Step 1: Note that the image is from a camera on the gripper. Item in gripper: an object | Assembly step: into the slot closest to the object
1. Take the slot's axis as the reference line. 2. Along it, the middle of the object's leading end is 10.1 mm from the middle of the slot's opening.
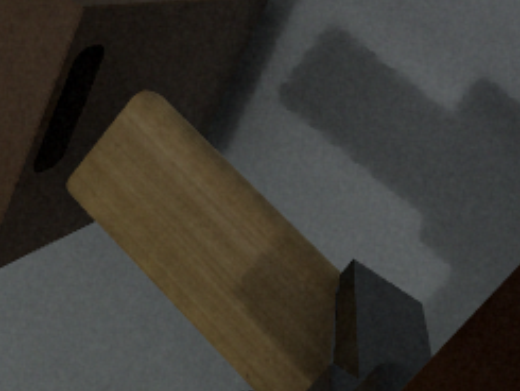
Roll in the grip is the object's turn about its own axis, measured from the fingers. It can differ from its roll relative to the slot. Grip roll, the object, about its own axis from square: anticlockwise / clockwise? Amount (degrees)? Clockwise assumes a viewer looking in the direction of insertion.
Clockwise, 10°
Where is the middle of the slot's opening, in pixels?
(68, 109)
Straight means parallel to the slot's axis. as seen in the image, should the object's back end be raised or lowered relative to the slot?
it should be raised.
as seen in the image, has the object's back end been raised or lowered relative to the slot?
it's been lowered.
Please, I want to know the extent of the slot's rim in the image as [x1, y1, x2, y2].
[34, 45, 104, 172]
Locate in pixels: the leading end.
(109, 138)
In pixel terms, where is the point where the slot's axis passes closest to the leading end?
(107, 133)
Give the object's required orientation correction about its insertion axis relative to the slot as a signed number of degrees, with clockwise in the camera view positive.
-10°
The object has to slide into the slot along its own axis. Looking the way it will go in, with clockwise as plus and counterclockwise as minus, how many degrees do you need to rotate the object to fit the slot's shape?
-10°
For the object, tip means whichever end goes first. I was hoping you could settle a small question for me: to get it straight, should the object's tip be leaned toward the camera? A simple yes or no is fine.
Yes
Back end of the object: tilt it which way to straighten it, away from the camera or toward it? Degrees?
Away from the camera, 5°
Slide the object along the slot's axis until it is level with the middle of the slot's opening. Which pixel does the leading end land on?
(71, 115)
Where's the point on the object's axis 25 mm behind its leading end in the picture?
(187, 218)
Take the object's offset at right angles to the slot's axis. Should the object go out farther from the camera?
No
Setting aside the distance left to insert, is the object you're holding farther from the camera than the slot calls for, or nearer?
Farther
